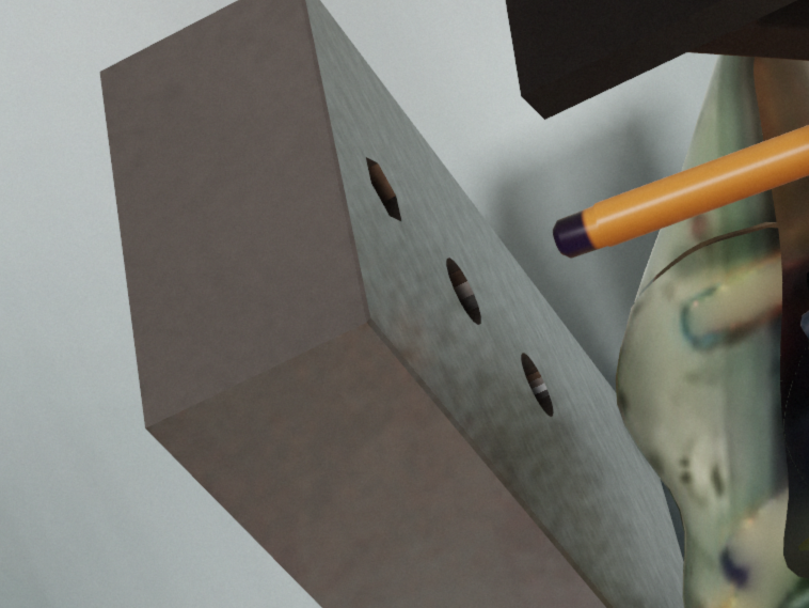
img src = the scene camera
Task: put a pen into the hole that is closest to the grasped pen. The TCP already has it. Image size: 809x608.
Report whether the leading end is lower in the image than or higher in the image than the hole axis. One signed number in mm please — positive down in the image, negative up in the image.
-0.7
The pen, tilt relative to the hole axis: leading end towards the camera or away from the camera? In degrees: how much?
3 degrees away
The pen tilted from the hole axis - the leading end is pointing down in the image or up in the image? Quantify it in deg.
5 degrees up
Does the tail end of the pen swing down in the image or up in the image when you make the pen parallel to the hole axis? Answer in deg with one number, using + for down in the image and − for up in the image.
-5
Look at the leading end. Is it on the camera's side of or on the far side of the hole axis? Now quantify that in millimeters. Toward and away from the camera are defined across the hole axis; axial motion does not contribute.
0.4 mm to the camera's side
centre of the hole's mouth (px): (463, 291)
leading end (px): (558, 241)
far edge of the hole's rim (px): (471, 287)
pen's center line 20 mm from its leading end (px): (673, 199)
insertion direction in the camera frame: [-0.88, 0.41, 0.24]
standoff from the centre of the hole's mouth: 17.6 mm
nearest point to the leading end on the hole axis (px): (560, 245)
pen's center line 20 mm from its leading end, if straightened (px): (669, 188)
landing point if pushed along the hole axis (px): (461, 287)
